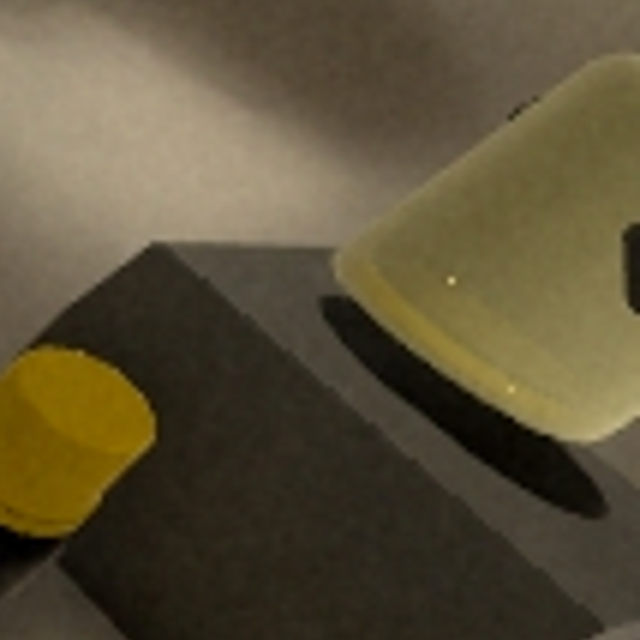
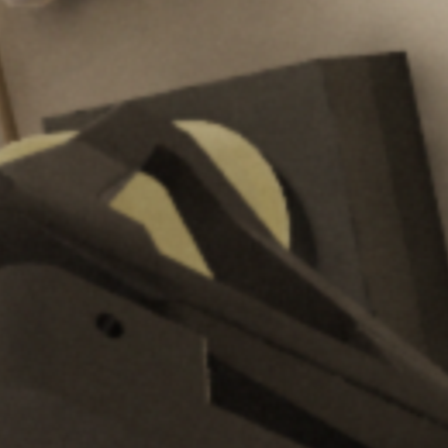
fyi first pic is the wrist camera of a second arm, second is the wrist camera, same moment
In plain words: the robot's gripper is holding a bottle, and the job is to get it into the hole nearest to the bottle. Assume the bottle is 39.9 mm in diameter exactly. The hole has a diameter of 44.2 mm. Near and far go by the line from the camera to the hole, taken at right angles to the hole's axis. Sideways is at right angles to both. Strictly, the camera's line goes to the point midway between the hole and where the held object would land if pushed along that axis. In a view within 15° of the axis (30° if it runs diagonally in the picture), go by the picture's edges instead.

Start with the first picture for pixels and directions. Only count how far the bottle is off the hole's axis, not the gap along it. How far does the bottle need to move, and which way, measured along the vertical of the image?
6 mm toward the bottom
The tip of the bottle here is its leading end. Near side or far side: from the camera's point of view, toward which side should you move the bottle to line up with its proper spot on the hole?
Near side
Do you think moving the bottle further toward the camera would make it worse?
No
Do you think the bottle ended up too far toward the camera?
No
